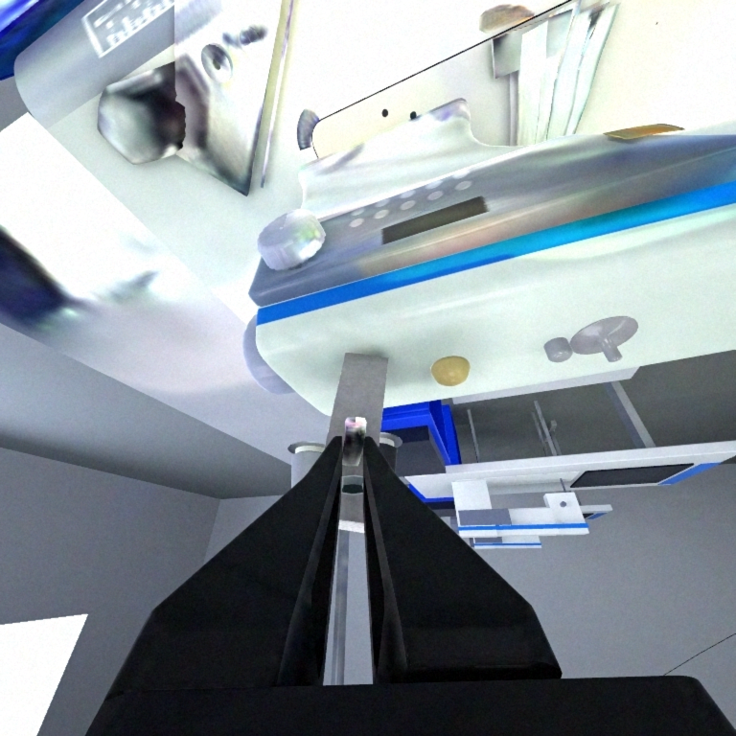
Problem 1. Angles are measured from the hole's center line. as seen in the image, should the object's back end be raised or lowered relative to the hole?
it should be lowered.

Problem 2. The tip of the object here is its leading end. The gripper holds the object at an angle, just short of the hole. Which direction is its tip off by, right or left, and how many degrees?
Left, 3 degrees

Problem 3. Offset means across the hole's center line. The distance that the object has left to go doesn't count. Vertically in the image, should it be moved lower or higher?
Lower

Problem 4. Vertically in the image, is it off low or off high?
High

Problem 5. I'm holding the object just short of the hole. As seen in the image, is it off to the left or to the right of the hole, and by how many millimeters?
To the left, 1.8 mm
